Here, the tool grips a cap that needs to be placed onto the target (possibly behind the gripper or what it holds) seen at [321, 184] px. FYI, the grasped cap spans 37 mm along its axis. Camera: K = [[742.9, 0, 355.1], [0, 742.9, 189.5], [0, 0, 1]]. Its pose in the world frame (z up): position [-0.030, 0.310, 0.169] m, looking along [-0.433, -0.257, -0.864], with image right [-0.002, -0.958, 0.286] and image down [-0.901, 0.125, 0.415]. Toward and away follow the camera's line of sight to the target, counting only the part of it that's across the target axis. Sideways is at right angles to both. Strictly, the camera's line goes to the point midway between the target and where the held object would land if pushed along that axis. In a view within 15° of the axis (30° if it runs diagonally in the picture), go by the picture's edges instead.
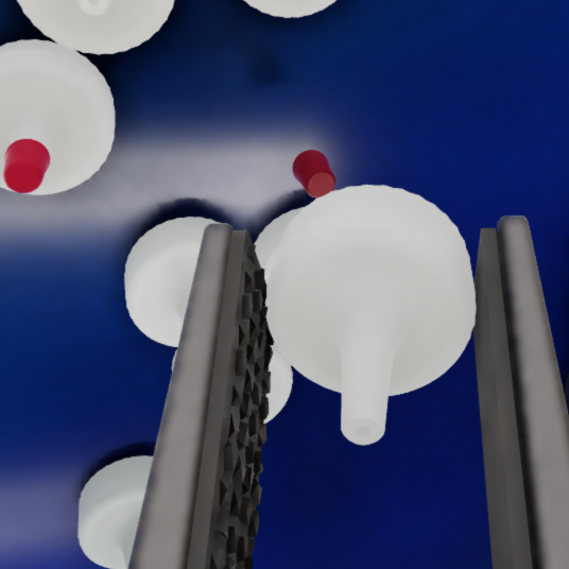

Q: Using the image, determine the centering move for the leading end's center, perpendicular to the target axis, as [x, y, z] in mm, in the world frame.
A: [-0.3, -0.3, 0.0]
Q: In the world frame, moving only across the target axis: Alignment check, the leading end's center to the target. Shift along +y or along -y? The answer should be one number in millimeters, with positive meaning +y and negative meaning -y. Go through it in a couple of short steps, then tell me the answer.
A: Move right ≈ 0.2 mm, along [0.45, -0.90, 0.00]
Move farther from the camera ≈ 0.4 mm, along [-0.90, -0.45, 0.00]
y: 0.2 × -0.9 + 0.4 × -0.45 = -0.4 mm
=> -0.4
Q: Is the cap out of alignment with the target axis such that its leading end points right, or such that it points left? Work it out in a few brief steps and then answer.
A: Leading end at (372, 271)
30 mm back along its center line: (365, 391)
If it were straight, that would be at (439, 385)
The difference has a component of 67.1 px left
At about 7.47 px/mm, that's 67.1 / 7.47 = 9.0 mm
Its rear end leans asin(9.0 / 30) = 17° that way, so its leading end points right
=> Right
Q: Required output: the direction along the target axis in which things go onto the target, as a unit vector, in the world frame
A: [0.00, 0.00, -1.00]
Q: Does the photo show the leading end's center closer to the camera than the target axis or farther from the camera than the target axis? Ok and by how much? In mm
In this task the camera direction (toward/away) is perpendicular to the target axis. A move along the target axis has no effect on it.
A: 0.4 mm closer
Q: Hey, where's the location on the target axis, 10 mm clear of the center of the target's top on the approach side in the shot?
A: (333, 205)
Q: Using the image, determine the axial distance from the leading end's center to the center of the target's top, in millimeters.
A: 36.5
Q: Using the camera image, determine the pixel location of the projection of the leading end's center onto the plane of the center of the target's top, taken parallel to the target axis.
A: (319, 184)
